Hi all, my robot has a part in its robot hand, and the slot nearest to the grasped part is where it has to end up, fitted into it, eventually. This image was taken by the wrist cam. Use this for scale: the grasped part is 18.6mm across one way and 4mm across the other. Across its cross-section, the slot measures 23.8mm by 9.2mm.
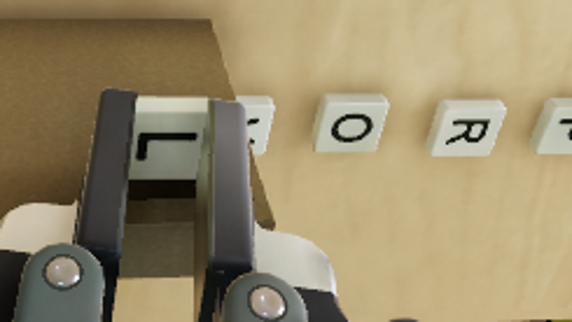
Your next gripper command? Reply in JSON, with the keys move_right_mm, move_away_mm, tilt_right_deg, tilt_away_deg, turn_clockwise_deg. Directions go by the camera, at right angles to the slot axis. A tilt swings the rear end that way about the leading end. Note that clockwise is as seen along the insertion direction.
{"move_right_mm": -1.8, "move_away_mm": -0.1, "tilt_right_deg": 0, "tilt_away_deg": 2, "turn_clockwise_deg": -2}
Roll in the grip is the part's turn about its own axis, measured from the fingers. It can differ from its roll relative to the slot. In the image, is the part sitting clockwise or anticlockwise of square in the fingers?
anticlockwise
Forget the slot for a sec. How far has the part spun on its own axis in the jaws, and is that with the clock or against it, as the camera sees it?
9 degrees against the clock
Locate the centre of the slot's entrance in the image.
[150, 181]
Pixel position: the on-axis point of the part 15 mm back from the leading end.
[168, 117]
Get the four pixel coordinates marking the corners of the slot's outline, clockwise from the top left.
[89, 164], [203, 162], [212, 198], [92, 200]
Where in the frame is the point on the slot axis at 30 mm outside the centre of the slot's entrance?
[166, 64]
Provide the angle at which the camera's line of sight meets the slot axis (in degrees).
43°
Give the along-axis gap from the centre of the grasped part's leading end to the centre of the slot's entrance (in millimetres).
2.7 mm
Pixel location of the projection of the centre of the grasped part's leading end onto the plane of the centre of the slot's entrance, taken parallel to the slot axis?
[158, 182]
